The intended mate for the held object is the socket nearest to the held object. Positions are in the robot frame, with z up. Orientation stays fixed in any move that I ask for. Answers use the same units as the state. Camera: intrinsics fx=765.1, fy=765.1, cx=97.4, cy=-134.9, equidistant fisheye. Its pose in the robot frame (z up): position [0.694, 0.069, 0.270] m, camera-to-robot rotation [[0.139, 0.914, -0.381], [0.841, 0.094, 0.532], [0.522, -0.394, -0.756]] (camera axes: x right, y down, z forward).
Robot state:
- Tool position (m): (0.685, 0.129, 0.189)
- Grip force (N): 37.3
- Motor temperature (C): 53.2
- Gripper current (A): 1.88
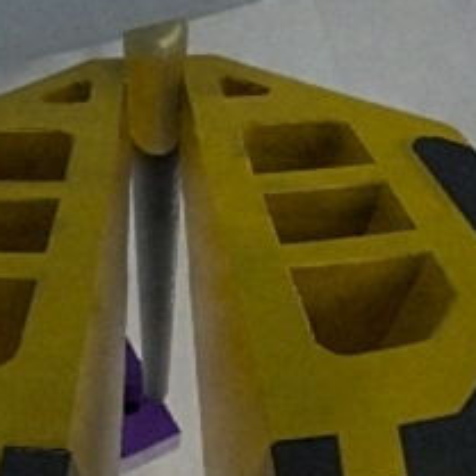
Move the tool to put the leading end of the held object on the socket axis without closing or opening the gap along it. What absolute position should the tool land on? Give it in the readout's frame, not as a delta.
(0.685, 0.122, 0.184)
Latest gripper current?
1.88 A
